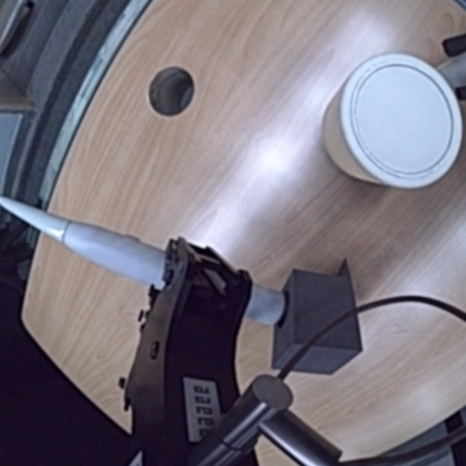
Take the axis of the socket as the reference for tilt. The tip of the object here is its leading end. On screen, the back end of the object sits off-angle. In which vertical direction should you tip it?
Down
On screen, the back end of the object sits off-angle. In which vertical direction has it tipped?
Up
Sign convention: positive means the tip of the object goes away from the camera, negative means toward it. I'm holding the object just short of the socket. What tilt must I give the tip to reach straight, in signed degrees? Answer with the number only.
-15
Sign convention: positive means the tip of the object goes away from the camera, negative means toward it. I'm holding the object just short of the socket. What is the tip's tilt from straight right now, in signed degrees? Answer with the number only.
15
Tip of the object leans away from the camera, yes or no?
Yes
